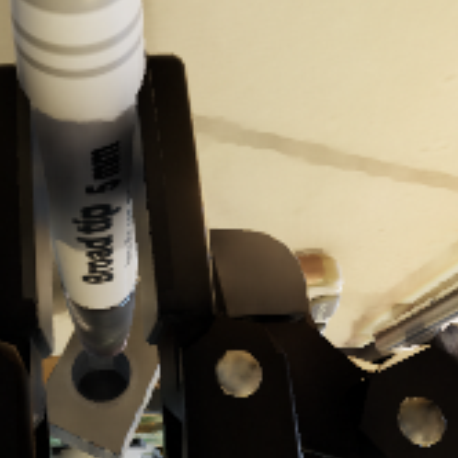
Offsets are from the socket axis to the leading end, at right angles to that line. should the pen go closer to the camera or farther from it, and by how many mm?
closer to the camera, 9.5 mm
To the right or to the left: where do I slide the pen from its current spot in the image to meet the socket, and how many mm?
To the left, 1.7 mm
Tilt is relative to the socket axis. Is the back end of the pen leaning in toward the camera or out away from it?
toward
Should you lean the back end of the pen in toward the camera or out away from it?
away
